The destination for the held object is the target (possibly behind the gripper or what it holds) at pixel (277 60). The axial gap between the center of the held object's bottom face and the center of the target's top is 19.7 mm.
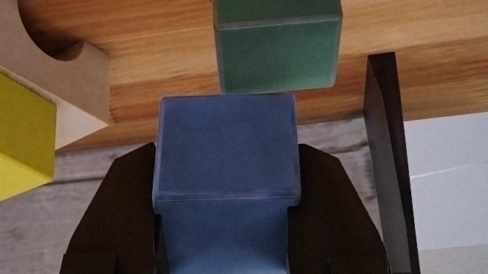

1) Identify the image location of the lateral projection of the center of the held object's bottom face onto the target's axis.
(285,132)
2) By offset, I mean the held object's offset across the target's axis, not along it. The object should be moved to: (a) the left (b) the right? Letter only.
b
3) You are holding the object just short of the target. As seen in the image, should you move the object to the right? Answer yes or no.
Yes
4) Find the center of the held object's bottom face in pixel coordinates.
(226,137)
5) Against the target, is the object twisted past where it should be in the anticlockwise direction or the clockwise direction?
clockwise
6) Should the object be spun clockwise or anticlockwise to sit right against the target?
anticlockwise
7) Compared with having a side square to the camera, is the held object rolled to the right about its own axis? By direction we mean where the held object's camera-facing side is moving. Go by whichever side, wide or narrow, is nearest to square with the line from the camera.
yes
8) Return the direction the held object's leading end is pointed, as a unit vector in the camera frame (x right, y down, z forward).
[0.00, -0.73, 0.68]
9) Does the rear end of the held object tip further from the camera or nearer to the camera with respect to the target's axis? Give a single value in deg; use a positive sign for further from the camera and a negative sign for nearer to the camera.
-14
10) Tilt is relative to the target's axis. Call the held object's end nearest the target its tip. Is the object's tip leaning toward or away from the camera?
It's leaning away from the camera.
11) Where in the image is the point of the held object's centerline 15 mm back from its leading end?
(229,188)
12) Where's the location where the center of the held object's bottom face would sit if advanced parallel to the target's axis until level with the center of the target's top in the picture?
(220,65)
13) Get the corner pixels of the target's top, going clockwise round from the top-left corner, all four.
(213,27), (345,17), (333,89), (217,97)
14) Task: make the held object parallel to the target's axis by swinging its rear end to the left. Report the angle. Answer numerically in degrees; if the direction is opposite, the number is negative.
1
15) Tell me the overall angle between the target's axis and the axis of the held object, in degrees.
14 degrees
